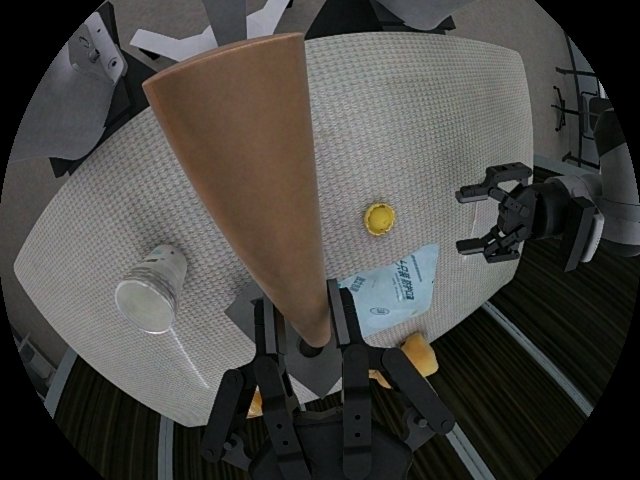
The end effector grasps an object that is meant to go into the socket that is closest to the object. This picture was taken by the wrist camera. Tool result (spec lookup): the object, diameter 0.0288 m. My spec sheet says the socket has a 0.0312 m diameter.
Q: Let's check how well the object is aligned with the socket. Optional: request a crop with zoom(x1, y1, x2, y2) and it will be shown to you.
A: zoom(260, 280, 360, 380)
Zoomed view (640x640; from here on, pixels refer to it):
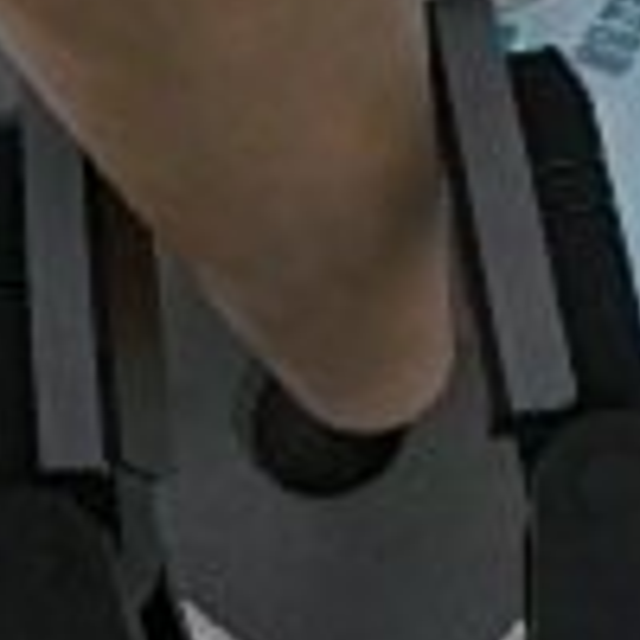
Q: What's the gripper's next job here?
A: Shift the object 9.0 mm left and 9.4 mm down in the image. Then push it straight in.
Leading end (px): (366, 350)
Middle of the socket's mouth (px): (320, 412)
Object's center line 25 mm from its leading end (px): (355, 324)
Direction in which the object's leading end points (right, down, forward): [0.06, 0.55, 0.83]
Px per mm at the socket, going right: 5.7
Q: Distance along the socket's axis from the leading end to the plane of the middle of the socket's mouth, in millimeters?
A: Can't tell exactly from nearly end-on: probably 0 to 25 mm. A look from the side would help.
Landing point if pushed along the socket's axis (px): (371, 360)
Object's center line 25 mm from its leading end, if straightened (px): (356, 325)
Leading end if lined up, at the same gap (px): (313, 404)
